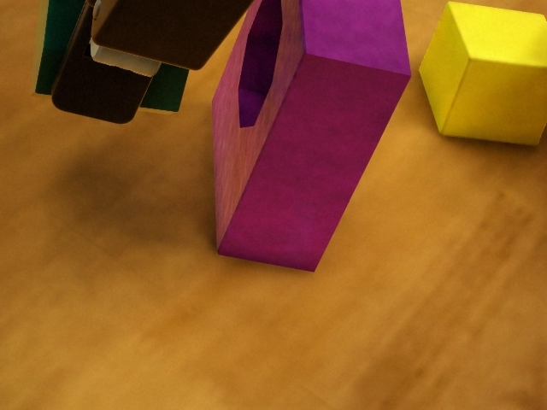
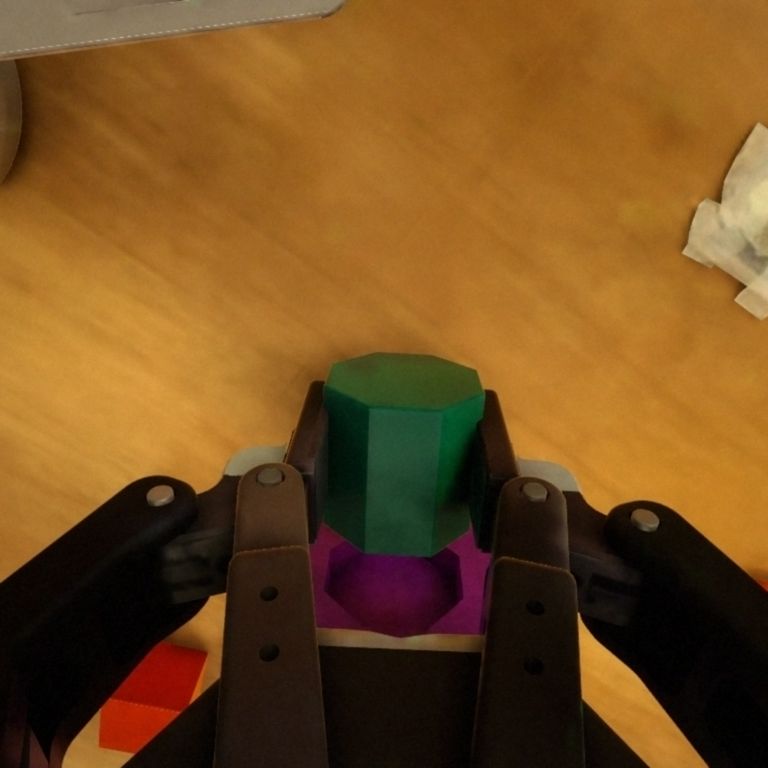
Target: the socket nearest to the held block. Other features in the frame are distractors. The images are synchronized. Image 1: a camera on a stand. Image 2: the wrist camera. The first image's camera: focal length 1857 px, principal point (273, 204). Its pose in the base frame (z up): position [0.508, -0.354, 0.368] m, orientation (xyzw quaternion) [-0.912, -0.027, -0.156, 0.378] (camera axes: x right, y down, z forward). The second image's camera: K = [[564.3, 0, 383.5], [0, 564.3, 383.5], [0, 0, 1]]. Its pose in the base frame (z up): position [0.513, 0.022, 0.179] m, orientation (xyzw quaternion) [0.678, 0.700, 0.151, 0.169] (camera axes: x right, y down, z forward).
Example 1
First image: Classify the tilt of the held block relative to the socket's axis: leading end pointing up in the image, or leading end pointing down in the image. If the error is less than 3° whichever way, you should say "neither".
Up

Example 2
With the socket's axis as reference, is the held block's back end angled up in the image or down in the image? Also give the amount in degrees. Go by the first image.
Down, 4°

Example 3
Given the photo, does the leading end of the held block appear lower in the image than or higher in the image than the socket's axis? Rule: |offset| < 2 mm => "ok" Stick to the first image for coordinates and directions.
ok

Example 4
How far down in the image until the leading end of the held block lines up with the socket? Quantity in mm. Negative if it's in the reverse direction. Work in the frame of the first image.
-0.7

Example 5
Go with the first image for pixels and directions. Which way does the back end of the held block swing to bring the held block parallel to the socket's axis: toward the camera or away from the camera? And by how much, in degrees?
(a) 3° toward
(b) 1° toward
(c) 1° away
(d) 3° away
a

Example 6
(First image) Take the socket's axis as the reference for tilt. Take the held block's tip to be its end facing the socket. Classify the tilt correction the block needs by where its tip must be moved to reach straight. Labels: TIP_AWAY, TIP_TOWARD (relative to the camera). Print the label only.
TIP_AWAY
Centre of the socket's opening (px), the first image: (259, 57)
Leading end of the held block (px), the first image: (182, 44)
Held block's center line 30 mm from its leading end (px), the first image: (71, 28)
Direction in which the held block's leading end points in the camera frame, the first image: [0.97, 0.12, 0.20]
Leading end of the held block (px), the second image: (397, 510)
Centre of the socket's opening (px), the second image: (395, 572)
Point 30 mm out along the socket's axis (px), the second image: (401, 485)
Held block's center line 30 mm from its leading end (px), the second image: (403, 407)
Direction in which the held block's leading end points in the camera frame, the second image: [-0.04, 0.93, 0.36]
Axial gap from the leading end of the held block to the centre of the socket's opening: 21.3 mm
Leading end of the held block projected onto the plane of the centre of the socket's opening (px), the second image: (393, 571)
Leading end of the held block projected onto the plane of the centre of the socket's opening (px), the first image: (259, 60)
